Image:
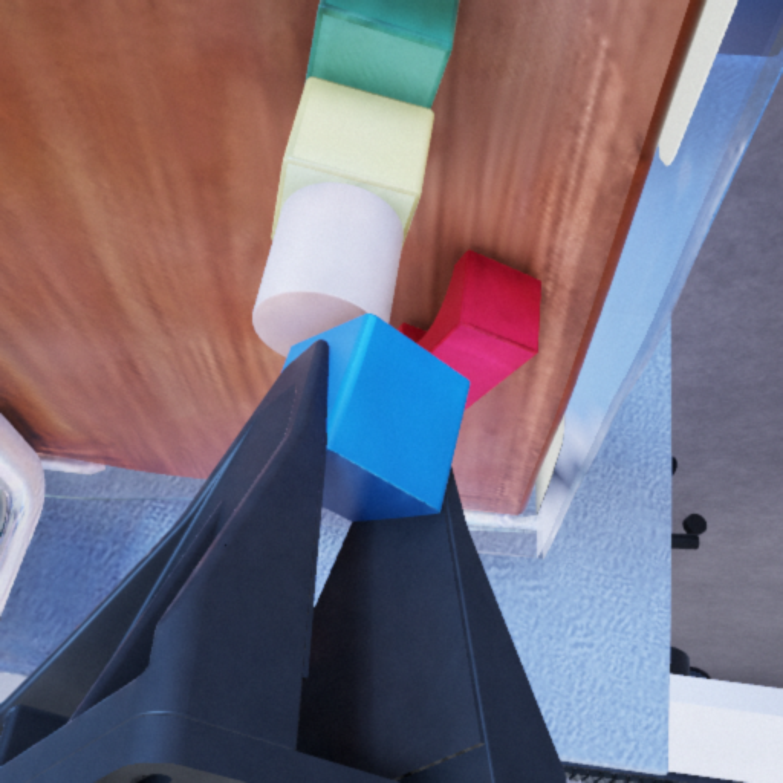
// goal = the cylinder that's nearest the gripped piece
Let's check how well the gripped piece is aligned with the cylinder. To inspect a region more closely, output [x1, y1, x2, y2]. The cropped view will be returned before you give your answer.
[130, 170, 590, 630]
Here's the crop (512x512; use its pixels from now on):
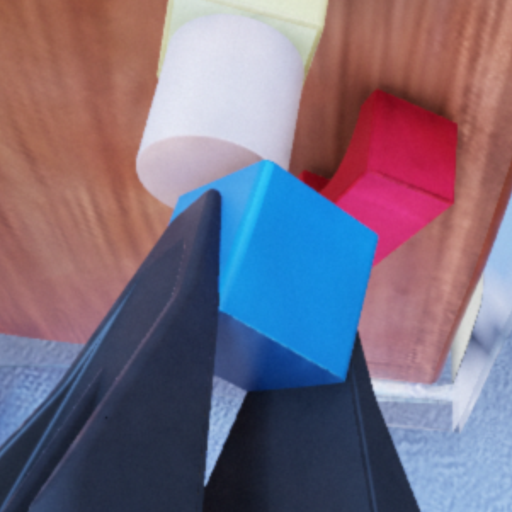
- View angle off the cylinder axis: 57°
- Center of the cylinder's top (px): (209, 182)
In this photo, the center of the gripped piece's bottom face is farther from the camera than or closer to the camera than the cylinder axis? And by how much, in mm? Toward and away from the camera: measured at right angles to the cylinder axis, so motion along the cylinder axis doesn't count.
Farther, 1.8 mm
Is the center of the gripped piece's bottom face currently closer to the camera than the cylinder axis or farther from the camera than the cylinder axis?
Farther
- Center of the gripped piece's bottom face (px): (277, 216)
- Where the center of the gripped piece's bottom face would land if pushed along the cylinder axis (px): (279, 201)
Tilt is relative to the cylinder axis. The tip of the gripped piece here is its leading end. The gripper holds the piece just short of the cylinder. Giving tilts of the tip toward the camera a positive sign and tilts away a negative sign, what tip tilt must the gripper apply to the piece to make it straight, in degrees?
-4°
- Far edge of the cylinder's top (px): (204, 220)
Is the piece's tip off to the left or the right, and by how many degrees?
The right, 6°
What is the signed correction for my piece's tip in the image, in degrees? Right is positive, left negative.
-6°
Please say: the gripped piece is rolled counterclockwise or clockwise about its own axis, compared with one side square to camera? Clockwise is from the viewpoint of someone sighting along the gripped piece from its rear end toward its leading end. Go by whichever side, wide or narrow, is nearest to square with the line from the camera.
Clockwise
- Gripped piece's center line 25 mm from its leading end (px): (240, 335)
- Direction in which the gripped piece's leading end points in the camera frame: [0.25, -0.86, 0.44]
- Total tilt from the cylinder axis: 8°
